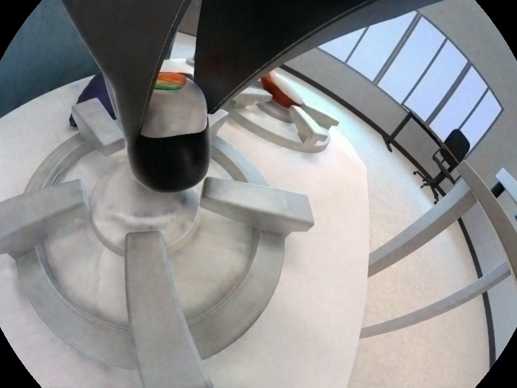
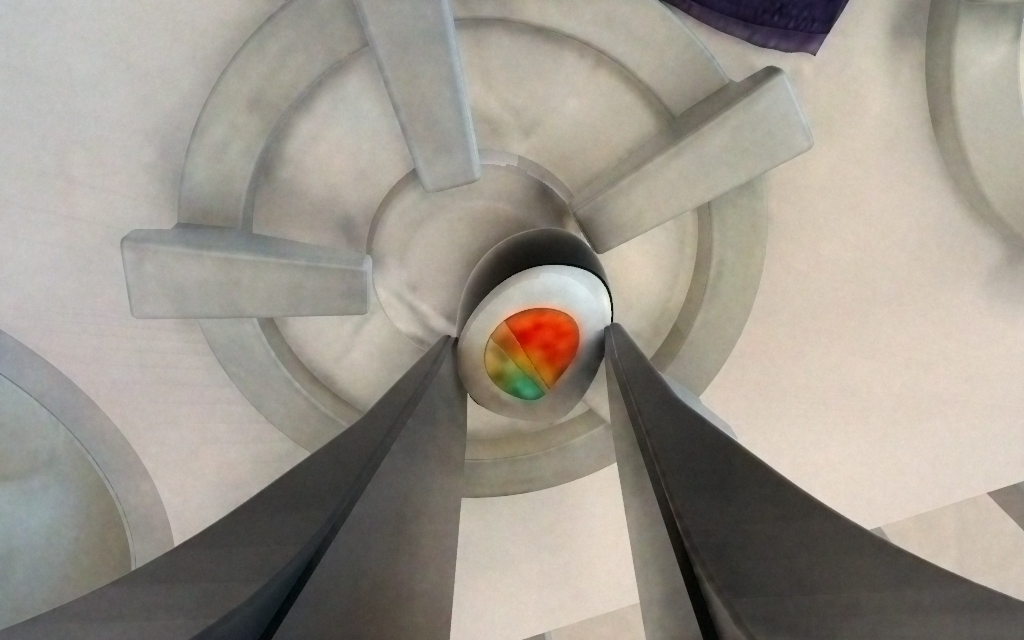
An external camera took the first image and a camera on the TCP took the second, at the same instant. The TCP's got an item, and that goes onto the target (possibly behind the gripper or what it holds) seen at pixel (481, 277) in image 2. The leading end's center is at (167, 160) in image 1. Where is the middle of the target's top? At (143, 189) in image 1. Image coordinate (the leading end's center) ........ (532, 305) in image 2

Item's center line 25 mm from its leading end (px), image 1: (172, 95)
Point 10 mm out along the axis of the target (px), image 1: (142, 172)
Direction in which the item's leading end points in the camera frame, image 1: [-0.30, 0.67, 0.68]
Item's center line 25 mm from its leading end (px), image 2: (541, 356)
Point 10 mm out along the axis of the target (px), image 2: (483, 296)
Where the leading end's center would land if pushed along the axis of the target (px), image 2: (526, 280)
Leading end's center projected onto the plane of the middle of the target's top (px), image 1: (165, 183)
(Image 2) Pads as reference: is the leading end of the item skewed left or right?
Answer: Left
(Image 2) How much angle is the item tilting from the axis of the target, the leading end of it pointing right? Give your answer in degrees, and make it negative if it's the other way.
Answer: 1
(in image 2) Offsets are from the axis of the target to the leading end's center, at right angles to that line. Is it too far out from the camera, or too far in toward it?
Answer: Too far out from the camera, 2 mm.
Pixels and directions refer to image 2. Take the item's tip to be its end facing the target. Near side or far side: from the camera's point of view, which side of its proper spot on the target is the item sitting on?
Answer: Far side
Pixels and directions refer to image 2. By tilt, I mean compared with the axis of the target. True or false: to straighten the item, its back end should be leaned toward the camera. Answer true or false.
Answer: false
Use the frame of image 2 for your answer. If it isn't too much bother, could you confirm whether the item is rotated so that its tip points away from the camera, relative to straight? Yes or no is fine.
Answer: Yes
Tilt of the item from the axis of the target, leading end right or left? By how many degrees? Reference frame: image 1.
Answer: Right, 4 degrees
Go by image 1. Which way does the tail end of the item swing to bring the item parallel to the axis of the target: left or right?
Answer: Right
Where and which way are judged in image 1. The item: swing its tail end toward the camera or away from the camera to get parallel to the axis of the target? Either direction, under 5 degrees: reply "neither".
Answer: neither
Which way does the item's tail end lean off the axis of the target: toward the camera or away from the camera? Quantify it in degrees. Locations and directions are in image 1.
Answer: Away, 4 degrees
